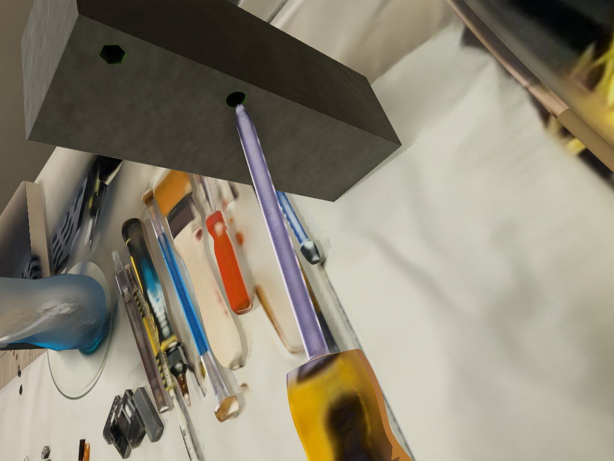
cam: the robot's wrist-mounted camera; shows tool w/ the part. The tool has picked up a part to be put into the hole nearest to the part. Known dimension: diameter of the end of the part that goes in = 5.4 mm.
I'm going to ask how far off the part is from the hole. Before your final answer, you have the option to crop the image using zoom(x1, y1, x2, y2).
zoom(180, 60, 300, 180)
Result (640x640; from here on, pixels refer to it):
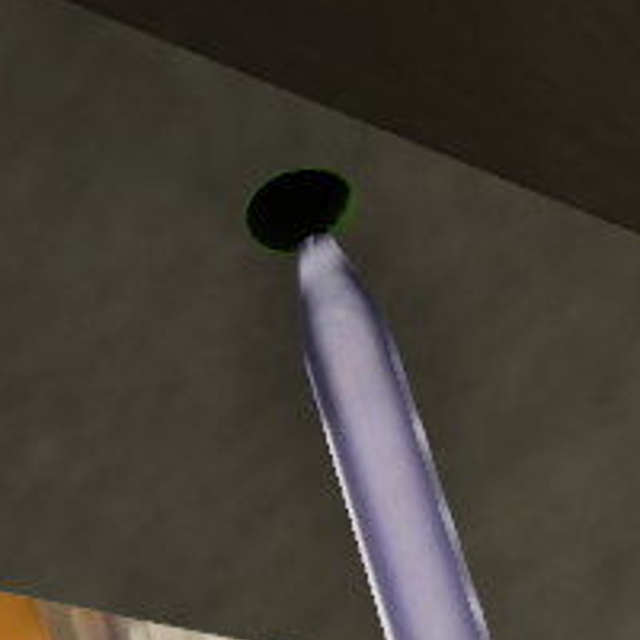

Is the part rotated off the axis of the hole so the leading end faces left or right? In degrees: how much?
Right, 1°

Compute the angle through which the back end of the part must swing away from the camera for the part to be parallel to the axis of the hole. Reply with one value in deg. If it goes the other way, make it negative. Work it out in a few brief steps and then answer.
Leading end at (317,246)
20 mm back along its center line: (403,521)
If it were straight, that would be at (407,510)
The difference has a component of 9.5 px away from the camera
At about 10.94 px/mm, that's 9.5 / 10.94 = 0.9 mm
Its back end leans asin(0.9 / 20) = 3° that way, so its leading end points towards the camera
Final answer: -3

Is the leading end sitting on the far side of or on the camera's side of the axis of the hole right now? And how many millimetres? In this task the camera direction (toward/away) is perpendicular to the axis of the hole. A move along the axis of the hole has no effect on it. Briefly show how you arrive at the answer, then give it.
Leading end at (317,246), hole at (301,211)
Gap along the axis ≈ 5.0 mm
Pushed straight in, it lands at (296,186)
Its miss has a component of 24.9 px towards the camera
Scale that way ≈ 12.25 px/mm
Offset = 24.9 / 12.25 = 2.0 mm
Final answer: Camera's side, 2.0 mm
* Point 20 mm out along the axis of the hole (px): (387,464)
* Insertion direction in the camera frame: [-0.31, -0.85, 0.42]
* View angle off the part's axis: 50°
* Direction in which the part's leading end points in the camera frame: [-0.30, -0.87, 0.38]
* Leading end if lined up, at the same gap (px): (321,271)
